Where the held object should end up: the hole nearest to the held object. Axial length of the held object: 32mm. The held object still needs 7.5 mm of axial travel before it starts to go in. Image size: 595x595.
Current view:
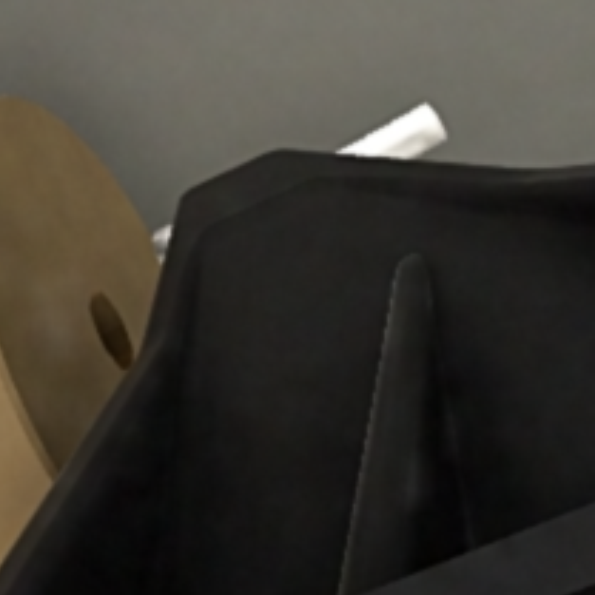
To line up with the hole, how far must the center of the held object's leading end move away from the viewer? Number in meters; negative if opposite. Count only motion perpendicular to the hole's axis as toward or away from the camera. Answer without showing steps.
-0.002

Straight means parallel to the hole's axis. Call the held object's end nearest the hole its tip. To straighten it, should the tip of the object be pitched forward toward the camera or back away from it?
The tip should be pitched forward toward the camera.

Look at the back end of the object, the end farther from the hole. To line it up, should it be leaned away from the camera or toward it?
Away

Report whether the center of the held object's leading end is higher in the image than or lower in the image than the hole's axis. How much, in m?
higher, 0.005 m

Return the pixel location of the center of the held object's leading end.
(160, 250)

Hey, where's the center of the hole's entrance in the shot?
(111, 330)

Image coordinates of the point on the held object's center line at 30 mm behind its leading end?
(422, 128)

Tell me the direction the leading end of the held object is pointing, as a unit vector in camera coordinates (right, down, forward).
[-0.87, 0.44, 0.23]

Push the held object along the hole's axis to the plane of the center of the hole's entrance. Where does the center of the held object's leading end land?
(97, 281)

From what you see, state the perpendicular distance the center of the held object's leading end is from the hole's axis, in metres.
0.005 m
